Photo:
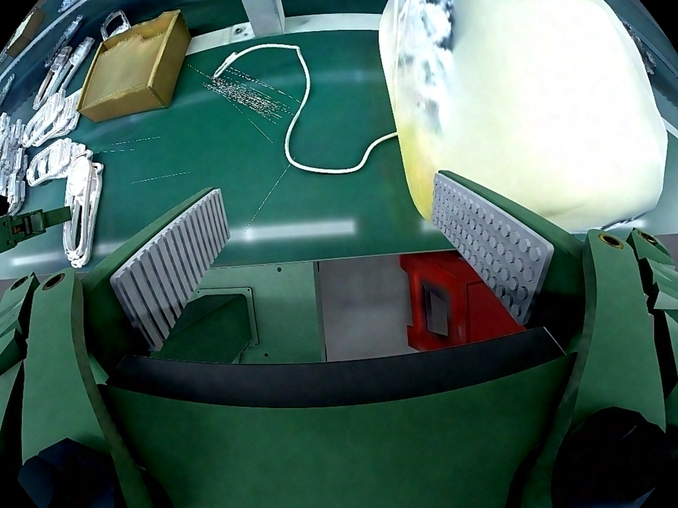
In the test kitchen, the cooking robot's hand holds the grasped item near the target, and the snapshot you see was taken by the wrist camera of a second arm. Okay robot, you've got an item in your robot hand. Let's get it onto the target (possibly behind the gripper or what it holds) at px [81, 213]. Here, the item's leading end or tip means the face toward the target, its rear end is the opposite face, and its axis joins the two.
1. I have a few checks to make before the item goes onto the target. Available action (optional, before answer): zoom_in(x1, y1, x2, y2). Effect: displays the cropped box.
zoom_in(0, 60, 240, 300)
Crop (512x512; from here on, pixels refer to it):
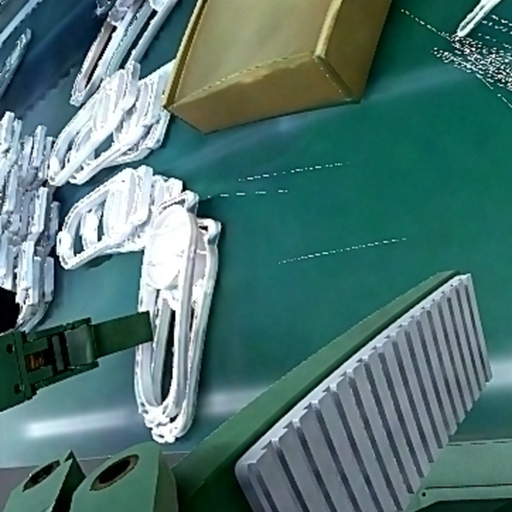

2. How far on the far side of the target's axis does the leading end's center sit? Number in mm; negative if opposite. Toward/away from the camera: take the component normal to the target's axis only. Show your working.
Leading end at (170, 311), target at (173, 326)
Gap along the axis ≈ 5.4 mm
Pushed straight on, it lands at (175, 311)
Its miss has a component of 0.5 px closer to the camera
Scale that way ≈ 0.68 px/mm
Offset = 0.5 / 0.68 = 0.7 mm
Final answer: -0.7

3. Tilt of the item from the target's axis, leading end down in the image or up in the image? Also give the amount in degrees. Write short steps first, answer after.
Leading end at (170, 311)
10 mm back along its center line: (161, 309)
If it were straight, that would be at (161, 310)
The difference has a component of 0.9 px up in the image
At about 1.37 px/mm, that's 0.9 / 1.37 = 0.7 mm
Its rear end leans asin(0.7 / 10) = 4° that way, so its leading end points down in the image
Final answer: Down, 4 deg
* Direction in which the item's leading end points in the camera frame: [-0.02, 0.01, 1.00]
